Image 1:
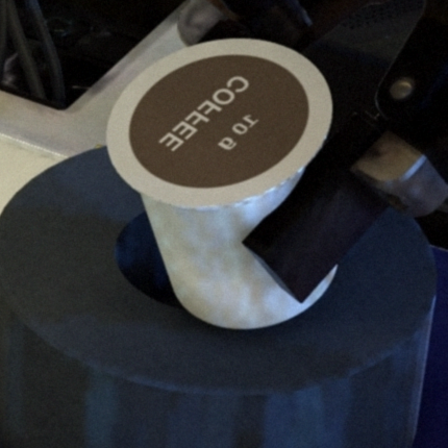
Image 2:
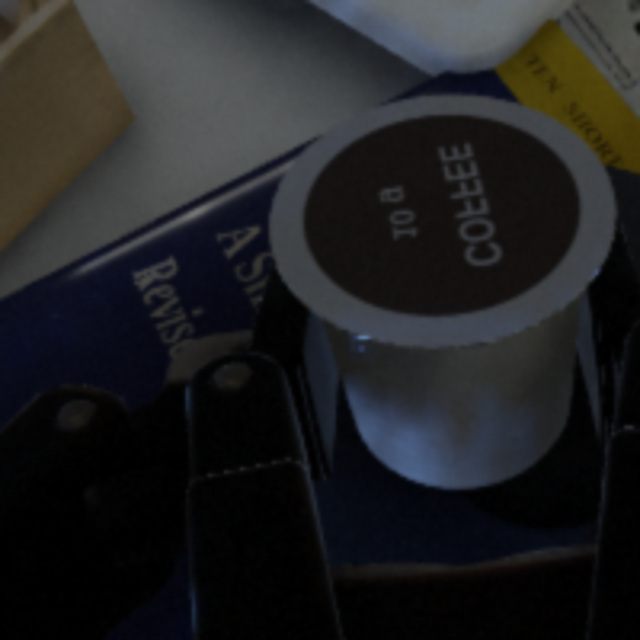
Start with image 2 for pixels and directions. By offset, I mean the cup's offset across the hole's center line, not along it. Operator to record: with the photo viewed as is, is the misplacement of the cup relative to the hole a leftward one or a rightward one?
Leftward
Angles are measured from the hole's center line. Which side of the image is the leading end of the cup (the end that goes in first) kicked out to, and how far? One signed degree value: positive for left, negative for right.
-2°
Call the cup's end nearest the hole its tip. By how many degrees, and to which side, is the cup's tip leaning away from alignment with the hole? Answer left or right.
2 degrees, right
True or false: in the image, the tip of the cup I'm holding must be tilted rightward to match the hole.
False
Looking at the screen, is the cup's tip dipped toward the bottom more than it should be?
Yes
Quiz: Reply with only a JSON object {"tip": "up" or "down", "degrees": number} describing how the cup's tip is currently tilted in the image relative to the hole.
{"tip": "down", "degrees": 19}
